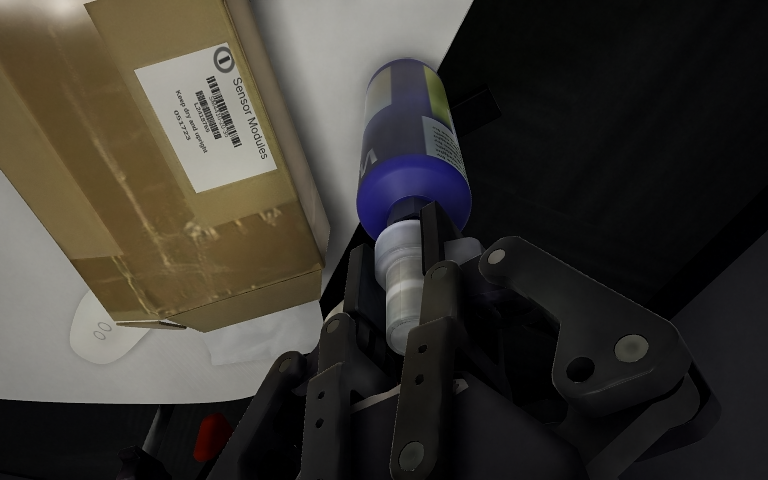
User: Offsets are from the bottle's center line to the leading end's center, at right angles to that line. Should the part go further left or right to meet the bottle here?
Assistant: right
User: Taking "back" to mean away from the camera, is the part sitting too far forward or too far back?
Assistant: too far forward
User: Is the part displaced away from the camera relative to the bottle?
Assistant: No
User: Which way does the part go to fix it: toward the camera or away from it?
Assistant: Away from the camera, 2 mm.
